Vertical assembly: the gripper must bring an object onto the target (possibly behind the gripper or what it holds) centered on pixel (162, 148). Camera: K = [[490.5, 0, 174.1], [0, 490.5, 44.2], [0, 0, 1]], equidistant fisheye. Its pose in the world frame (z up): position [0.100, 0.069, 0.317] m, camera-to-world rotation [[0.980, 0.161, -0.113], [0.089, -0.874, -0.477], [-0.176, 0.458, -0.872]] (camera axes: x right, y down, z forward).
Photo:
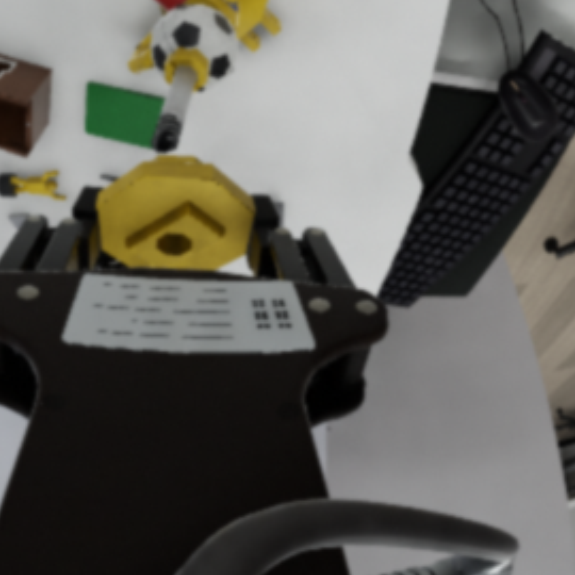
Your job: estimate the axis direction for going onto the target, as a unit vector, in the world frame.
[0.00, 0.00, -1.00]
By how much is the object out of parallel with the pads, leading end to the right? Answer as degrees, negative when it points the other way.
-1
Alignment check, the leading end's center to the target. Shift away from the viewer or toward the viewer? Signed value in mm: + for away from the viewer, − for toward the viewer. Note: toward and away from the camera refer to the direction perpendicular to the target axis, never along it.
-0.5
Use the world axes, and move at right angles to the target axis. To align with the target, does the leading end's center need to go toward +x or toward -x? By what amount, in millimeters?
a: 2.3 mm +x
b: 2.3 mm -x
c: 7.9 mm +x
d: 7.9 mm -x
d
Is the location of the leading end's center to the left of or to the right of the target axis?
right
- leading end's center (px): (175,185)
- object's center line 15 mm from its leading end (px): (174,217)
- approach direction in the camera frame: [0.18, -0.46, 0.87]
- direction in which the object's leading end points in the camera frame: [0.02, -0.46, 0.89]
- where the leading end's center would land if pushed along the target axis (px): (183,155)
